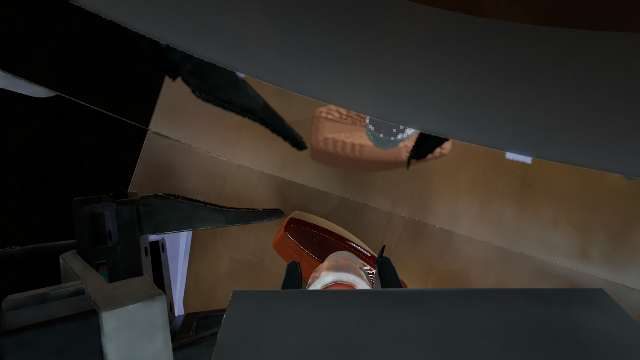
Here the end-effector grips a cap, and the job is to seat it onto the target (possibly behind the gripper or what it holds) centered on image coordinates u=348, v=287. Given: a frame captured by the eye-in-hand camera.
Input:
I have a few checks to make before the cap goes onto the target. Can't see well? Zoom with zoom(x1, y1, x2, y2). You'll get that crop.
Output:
zoom(260, 210, 400, 350)
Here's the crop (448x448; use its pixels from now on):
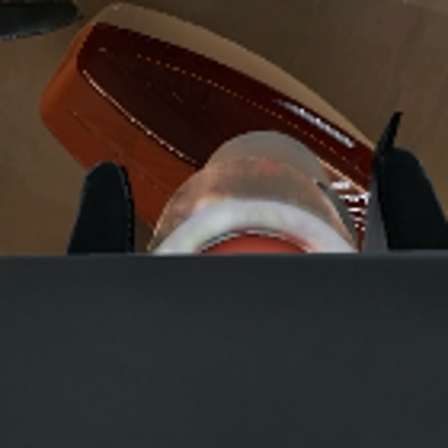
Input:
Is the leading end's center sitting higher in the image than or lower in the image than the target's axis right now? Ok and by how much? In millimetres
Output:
0 mm
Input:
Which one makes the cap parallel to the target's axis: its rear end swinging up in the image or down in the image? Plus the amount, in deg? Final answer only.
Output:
Down, 3 degrees
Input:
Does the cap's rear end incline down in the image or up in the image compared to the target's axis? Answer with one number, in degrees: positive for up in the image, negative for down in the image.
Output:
3
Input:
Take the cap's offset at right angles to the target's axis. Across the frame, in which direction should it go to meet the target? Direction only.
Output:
right
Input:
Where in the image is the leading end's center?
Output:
[250, 255]
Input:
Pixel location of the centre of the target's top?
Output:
[282, 248]
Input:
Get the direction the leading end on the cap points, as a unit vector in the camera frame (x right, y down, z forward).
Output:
[0.03, 0.09, 1.00]
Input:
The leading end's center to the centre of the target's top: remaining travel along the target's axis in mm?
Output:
Hard to tell from nearly end-on: about 0 to 9 mm. A side view would settle it.
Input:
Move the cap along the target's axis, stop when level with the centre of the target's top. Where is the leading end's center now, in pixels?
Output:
[248, 250]
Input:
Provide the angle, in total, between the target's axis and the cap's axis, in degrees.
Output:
5 degrees
